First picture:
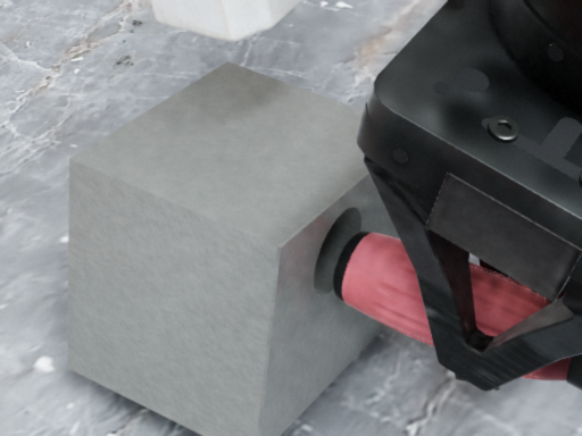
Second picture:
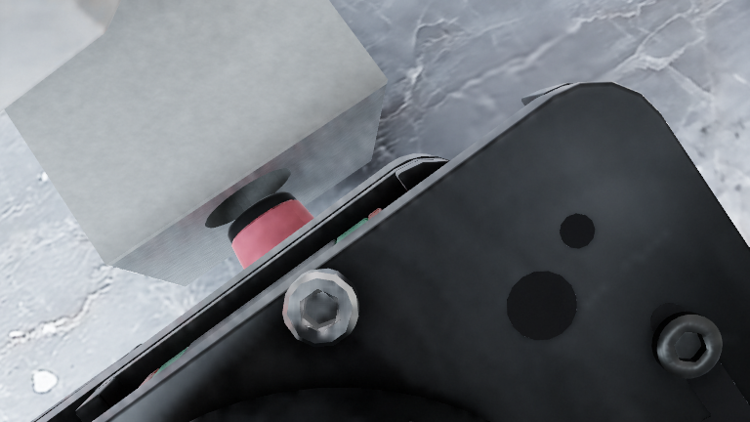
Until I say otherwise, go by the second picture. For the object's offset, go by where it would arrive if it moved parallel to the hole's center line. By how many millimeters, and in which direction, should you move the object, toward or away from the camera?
2.1 mm toward the camera

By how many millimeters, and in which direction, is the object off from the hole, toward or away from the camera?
2.1 mm away from the camera

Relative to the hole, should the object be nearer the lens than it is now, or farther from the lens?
Nearer
